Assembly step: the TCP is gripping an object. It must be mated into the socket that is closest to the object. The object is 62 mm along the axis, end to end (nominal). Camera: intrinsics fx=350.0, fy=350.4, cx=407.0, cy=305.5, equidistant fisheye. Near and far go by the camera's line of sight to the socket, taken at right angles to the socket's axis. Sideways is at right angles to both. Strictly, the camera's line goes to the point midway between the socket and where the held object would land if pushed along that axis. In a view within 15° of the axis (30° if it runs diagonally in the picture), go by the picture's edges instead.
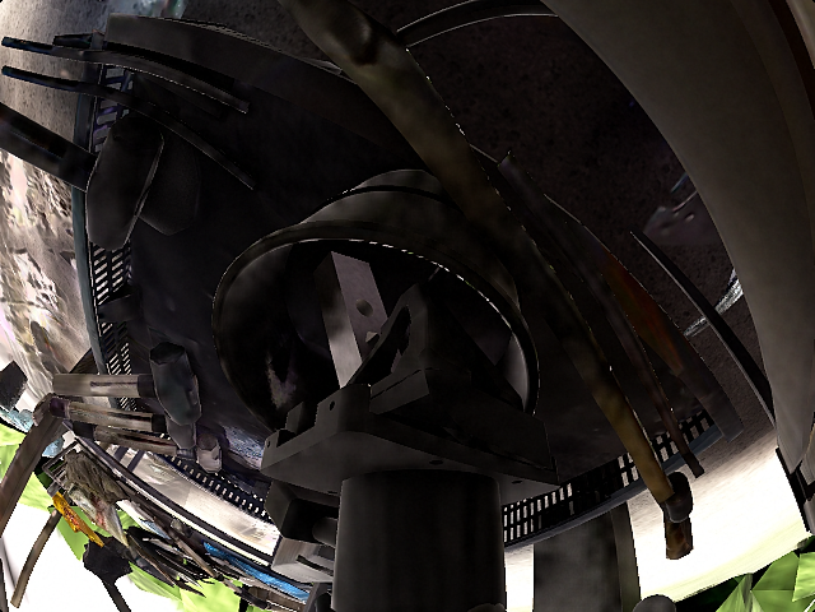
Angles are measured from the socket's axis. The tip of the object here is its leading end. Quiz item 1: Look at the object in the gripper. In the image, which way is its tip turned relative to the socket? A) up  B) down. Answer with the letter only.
B
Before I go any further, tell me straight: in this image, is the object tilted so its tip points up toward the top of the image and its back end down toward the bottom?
No
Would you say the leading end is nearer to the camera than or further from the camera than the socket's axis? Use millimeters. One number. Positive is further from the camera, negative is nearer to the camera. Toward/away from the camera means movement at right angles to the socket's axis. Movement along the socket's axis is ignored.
6.3
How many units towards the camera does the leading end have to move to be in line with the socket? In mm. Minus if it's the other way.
6.3
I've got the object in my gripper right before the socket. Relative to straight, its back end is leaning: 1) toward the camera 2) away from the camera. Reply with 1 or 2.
2
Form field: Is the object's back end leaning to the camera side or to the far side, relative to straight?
The back end leans 12.1° to the far side.
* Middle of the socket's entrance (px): (375, 342)
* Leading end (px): (388, 335)
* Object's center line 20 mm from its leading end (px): (410, 309)
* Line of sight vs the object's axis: 66.4°
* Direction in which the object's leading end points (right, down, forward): [-0.61, 0.73, 0.31]
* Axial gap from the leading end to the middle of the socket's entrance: 4.7 mm
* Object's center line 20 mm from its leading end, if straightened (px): (411, 315)
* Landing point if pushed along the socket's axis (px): (382, 339)
